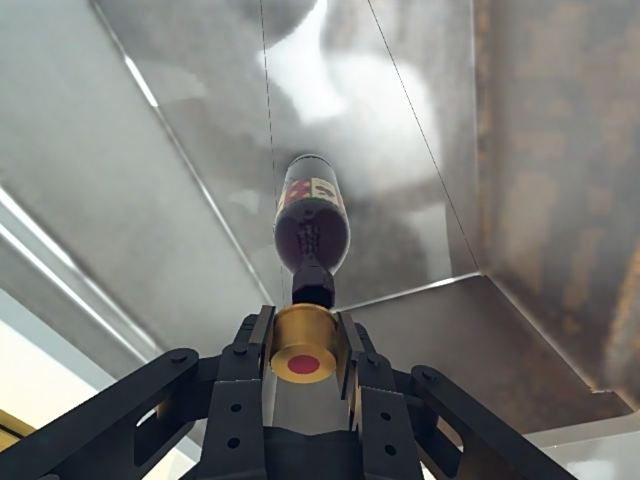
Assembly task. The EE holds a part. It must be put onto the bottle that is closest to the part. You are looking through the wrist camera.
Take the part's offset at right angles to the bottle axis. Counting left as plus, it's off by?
4.7 mm
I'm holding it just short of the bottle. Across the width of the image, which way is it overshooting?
To the left.
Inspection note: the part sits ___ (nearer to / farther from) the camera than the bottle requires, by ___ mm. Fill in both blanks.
Nearer to, 2.9 mm
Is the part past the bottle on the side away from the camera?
No
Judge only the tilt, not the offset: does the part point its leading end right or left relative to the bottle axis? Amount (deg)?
right, 1°
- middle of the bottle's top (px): (313, 300)
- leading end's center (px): (304, 327)
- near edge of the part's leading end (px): (304, 303)
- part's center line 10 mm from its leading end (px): (304, 345)
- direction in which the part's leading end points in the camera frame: [-0.02, -0.53, 0.85]
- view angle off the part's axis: 50°
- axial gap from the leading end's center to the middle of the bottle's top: 22.3 mm
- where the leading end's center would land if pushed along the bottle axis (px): (305, 296)
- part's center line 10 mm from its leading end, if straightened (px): (304, 344)
